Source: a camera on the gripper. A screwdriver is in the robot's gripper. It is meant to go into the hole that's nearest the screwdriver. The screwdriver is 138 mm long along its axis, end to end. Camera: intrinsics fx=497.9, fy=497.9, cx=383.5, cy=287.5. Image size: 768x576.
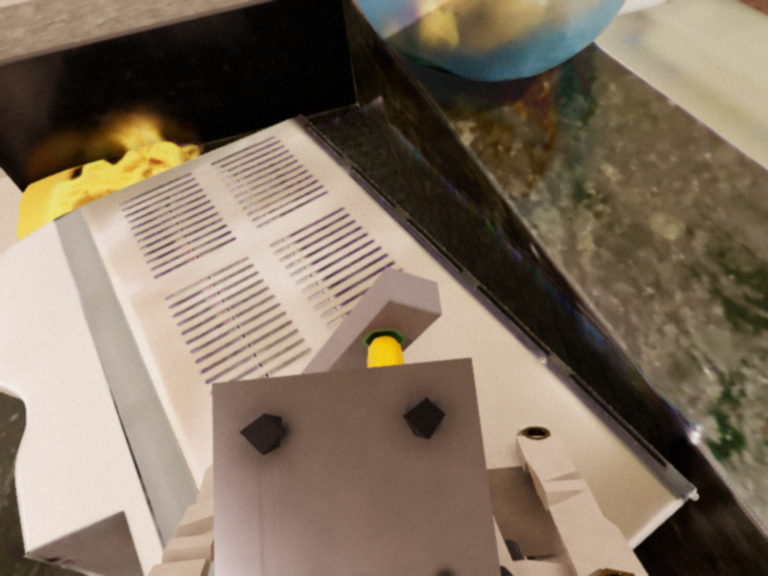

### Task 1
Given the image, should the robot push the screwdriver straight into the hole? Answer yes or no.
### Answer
No. Swing the screwdriver's rear end 2.4° toward the viewer, pivoting on its leading end. Shift the screwdriver 3.8 mm away from the viewer. Then push it straight in.
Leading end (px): (384, 341)
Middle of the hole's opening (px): (384, 340)
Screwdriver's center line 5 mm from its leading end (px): (384, 352)
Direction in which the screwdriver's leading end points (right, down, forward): [-0.06, -0.81, 0.58]
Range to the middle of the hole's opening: 19.8 cm
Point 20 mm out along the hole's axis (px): (387, 386)
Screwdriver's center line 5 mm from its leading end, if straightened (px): (384, 352)
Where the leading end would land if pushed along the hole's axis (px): (383, 335)
